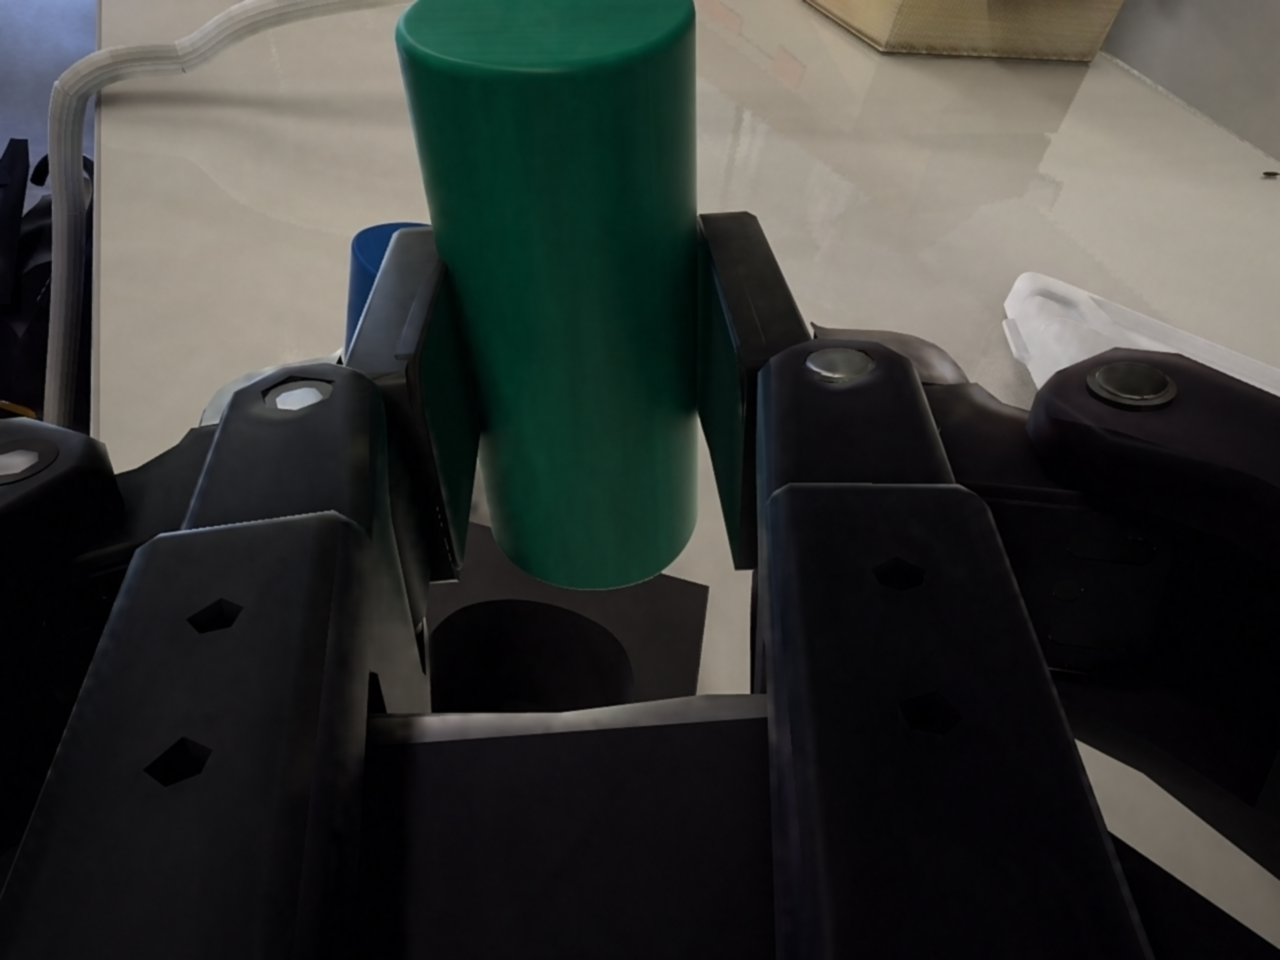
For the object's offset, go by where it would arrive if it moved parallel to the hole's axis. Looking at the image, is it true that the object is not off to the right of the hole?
No
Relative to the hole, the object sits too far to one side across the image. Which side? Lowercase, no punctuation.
right
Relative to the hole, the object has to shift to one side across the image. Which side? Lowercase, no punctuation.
left
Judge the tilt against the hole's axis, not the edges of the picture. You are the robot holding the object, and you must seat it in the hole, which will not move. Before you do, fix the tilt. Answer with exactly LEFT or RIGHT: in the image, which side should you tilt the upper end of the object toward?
RIGHT
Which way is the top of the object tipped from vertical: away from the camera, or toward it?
toward
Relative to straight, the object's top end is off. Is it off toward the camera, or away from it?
toward
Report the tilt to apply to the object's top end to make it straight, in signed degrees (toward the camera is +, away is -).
-4°
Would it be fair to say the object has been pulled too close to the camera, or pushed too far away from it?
pushed
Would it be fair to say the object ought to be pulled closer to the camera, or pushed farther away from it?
pulled
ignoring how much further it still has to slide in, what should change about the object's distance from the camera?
make it closer
